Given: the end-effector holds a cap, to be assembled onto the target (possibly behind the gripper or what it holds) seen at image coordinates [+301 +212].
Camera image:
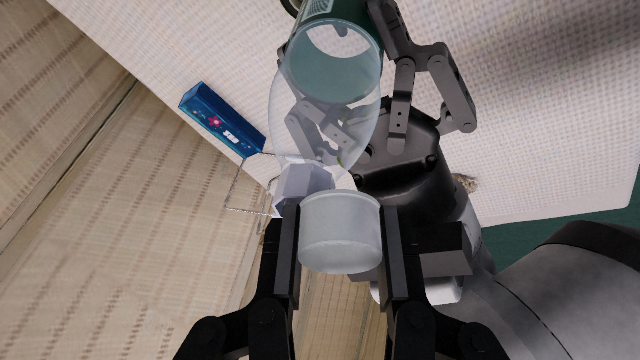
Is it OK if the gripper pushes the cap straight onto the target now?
No. Swing the cap's rear end 7 deg to the left, pivoting on its leading end. Move the cap 16.1 mm to the left and 11.7 mm away from the viewer. Then guide it straight on.

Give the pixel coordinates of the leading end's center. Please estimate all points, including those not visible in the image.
[339, 210]

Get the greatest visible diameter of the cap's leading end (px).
83 px

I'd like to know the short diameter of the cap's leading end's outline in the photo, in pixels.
41 px

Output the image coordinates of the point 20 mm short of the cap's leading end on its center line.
[339, 257]

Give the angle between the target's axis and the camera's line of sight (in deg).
61 deg

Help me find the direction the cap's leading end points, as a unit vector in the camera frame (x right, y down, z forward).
[0.03, -0.82, 0.56]

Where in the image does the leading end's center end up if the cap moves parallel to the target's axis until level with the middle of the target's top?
[340, 205]

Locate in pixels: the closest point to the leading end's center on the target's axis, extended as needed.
[300, 217]
